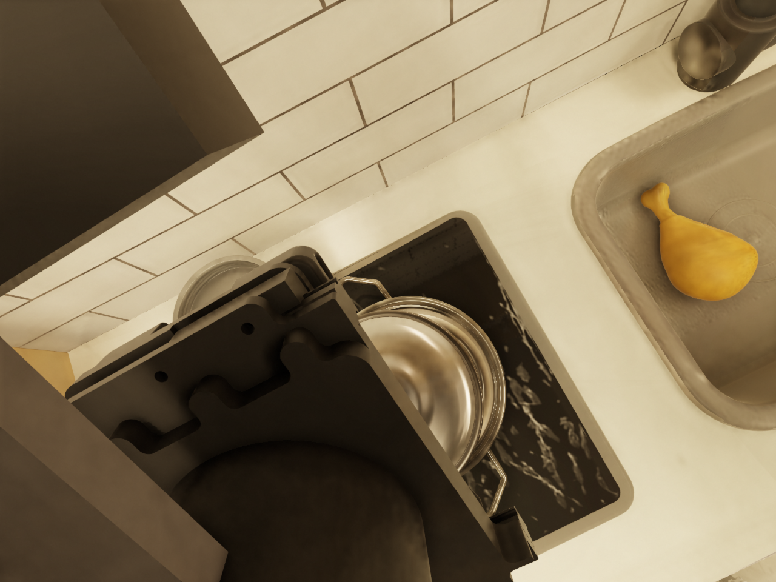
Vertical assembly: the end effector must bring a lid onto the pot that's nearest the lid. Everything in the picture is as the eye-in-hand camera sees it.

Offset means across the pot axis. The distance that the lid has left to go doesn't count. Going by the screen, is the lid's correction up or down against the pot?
The correction is up on the screen.
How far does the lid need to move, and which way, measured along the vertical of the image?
6.7 mm toward the top
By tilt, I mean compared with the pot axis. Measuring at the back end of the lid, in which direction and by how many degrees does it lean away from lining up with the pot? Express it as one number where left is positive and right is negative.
+6°
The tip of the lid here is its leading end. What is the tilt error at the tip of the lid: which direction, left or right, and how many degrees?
Right, 6°
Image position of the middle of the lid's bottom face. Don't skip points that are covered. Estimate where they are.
[388, 402]
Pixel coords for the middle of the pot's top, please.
[408, 388]
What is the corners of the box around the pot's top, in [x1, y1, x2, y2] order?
[317, 295, 506, 489]
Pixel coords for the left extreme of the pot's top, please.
[316, 388]
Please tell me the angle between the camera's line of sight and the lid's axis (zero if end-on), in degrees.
15 degrees
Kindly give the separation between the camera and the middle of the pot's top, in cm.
24.7 cm
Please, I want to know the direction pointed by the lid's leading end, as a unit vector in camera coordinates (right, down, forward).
[0.25, 0.17, 0.95]
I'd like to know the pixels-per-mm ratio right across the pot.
1.9
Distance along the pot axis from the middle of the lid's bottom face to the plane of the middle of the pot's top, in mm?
Can't tell exactly from nearly end-on: about 7 to 33 mm. A side view would settle it.
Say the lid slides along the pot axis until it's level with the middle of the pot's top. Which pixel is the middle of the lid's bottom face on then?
[393, 401]
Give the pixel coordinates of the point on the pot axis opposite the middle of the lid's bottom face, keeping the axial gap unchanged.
[405, 388]
